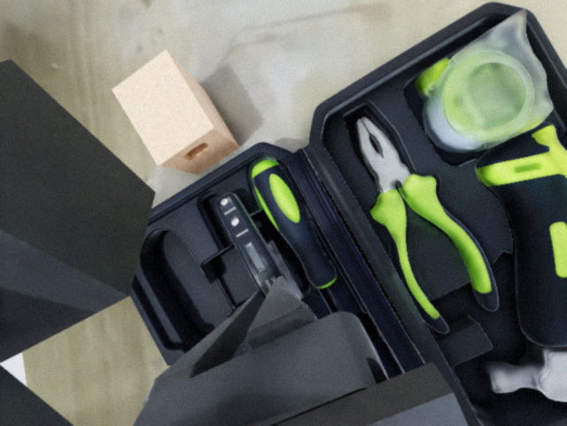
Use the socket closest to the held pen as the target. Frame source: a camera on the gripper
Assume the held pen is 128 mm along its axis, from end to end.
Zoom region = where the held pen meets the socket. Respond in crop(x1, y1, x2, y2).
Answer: crop(130, 100, 320, 290)
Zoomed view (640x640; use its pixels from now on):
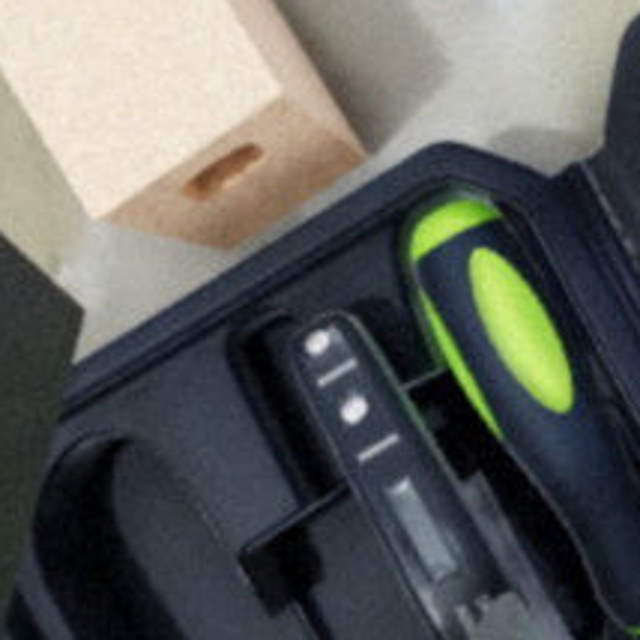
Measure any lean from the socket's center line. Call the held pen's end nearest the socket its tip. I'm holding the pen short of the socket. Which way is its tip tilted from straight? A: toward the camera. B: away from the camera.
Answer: B
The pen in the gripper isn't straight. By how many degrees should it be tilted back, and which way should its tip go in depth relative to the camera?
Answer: 8°, tip toward the camera
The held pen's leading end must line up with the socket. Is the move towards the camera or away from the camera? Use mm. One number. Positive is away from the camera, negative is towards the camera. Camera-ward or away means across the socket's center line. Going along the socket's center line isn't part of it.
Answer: -3.7
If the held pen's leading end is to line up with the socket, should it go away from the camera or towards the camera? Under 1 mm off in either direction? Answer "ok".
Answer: Towards
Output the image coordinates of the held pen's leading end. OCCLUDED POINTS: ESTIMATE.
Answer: (316, 323)
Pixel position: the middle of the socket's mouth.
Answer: (224, 172)
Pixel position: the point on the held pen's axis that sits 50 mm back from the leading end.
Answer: (442, 550)
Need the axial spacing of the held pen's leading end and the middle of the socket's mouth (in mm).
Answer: 32.9 mm
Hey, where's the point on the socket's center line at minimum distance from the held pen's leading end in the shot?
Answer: (314, 319)
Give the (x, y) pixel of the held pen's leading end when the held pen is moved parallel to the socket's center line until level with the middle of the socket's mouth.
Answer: (228, 179)
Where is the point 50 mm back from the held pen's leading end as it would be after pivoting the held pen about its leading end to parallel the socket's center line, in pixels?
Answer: (450, 543)
